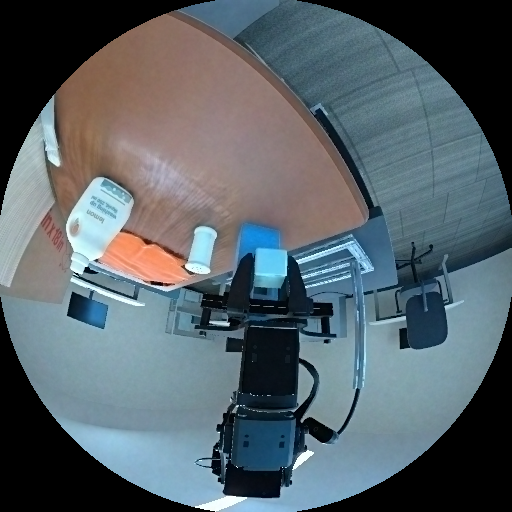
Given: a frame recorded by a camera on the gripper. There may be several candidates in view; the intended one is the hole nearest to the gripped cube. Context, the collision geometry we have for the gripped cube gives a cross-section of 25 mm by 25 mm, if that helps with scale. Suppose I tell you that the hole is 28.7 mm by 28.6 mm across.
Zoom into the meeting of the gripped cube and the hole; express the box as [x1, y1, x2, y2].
[210, 230, 310, 330]
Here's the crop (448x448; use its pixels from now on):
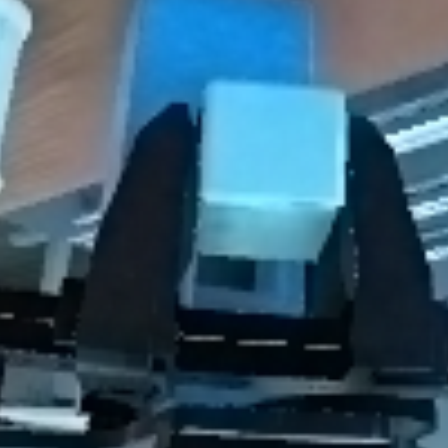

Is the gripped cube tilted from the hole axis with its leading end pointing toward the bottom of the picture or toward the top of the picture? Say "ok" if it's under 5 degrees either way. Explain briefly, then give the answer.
Leading end at (262, 202)
20 mm back along its center line: (272, 153)
If it were straight, that would be at (298, 166)
The difference has a component of 12.1 px toward the top of the picture
At about 5.35 px/mm, that's 12.1 / 5.35 = 2.3 mm
Its tail end leans asin(2.3 / 20) = 7° that way, so its leading end points toward the bottom of the picture
=> Down

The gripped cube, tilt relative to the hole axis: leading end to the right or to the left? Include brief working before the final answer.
Leading end at (262, 202)
20 mm back along its center line: (272, 153)
If it were straight, that would be at (298, 166)
The difference has a component of 24.7 px to the left
At about 5.41 px/mm, that's 24.7 / 5.41 = 4.6 mm
Its tail end leans asin(4.6 / 20) = 13° that way, so its leading end points to the right
=> Right

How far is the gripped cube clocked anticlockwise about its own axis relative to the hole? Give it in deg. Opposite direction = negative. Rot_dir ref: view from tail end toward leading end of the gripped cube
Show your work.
Across its leading end, its midline runs from (199, 197) to (324, 206)
Matched to the hole, that would run from (199, 197) to (324, 206)
So it's rolled about 0°
=> 0
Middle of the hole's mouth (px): (215, 221)
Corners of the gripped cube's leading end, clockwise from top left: (203, 142), (324, 151), (323, 265), (194, 256)
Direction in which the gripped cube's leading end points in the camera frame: [-0.03, 0.52, 0.86]
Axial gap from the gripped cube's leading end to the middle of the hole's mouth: 16.5 mm
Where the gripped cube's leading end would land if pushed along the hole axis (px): (237, 225)
